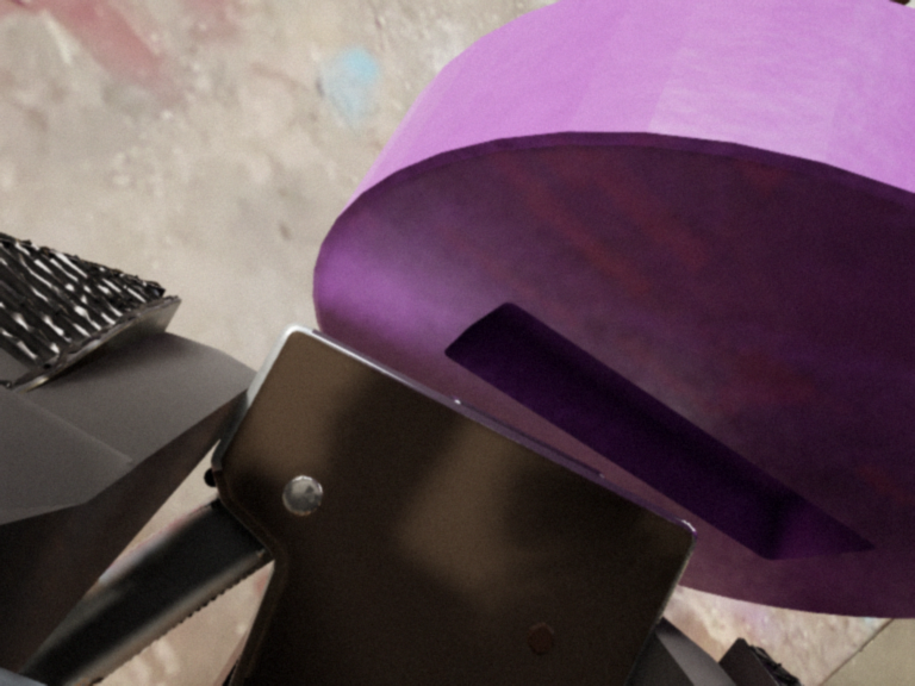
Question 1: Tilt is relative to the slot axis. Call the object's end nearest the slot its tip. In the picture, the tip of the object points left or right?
right

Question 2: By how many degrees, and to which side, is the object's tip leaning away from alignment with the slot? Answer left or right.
4 degrees, right

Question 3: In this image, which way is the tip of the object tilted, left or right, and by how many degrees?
Right, 4 degrees

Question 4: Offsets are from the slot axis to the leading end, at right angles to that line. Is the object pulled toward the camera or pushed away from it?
pulled

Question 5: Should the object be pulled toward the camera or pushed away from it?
pushed

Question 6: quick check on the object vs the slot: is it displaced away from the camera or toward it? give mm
toward the camera, 4.2 mm

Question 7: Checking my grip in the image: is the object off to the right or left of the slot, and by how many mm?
Left, 29.0 mm

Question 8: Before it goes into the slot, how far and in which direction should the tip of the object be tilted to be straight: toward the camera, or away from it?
17° away from the camera

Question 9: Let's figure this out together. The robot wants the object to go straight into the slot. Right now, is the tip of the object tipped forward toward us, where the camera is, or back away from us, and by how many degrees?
Forward toward us, 17 degrees.
